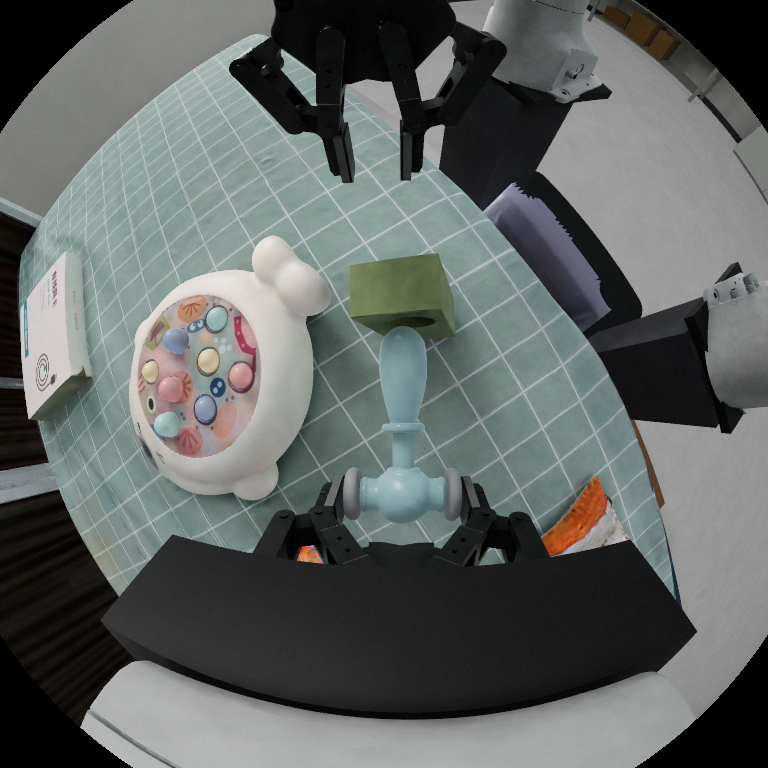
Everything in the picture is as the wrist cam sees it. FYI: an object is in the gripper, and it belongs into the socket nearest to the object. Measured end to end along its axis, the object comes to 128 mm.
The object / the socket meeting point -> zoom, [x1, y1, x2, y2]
[290, 280, 520, 510]
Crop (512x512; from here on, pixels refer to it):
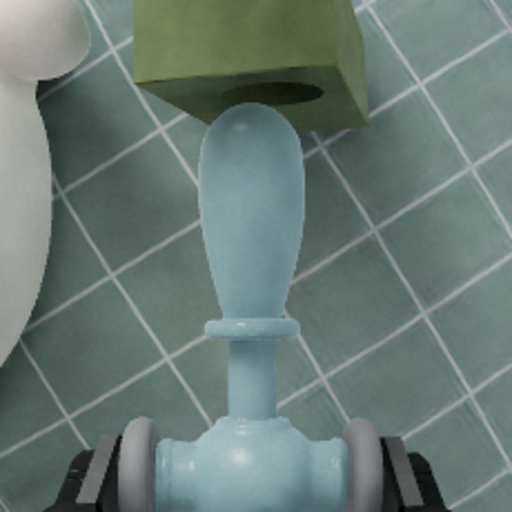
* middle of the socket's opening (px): (271, 95)
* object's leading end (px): (250, 105)
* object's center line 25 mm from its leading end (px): (250, 186)
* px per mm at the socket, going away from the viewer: 0.8
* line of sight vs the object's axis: 71.4°
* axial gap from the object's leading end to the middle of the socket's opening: 1.4 mm
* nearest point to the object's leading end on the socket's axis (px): (271, 99)
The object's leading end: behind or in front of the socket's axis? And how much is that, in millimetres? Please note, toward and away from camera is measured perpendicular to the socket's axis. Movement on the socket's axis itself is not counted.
Hard to tell from this view: probably between 2.0 mm in front and 11.0 mm behind. A closer look or another angle would help.
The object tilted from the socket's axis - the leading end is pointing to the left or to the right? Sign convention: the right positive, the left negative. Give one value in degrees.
1.2
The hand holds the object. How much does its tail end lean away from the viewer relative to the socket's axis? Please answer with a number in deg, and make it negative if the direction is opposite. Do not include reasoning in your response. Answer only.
-6.5
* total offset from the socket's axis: 9.4 mm
